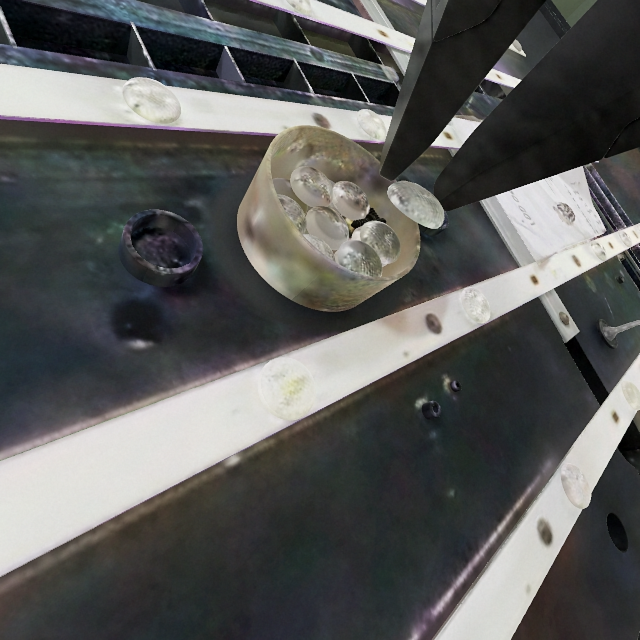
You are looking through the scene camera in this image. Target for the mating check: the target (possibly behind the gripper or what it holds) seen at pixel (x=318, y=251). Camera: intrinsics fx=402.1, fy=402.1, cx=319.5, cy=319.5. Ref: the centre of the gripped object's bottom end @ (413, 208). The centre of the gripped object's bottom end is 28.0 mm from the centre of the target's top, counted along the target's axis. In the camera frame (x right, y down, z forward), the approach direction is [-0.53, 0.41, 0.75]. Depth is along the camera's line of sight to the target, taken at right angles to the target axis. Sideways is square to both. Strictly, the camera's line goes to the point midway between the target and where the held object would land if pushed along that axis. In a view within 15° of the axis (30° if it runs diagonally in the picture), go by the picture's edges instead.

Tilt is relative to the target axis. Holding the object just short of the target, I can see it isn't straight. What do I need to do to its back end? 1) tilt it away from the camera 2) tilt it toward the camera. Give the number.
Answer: 2
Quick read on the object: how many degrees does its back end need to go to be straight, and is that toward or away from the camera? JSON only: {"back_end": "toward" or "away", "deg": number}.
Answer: {"back_end": "toward", "deg": 12}
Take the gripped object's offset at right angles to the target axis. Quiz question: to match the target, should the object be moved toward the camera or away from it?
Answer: Toward it
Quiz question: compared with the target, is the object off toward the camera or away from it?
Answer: Away from it
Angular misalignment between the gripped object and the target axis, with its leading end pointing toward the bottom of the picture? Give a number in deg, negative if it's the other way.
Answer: 12
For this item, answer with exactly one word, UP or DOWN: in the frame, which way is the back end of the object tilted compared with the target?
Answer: UP
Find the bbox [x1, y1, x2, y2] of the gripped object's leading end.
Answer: [386, 188, 440, 229]
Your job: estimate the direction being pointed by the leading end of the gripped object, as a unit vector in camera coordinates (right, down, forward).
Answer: [-0.47, 0.66, 0.59]
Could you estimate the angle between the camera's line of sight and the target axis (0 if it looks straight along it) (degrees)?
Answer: 48
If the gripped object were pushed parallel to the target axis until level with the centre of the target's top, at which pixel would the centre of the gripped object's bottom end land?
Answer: (347, 266)
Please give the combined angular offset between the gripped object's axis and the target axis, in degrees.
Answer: 17
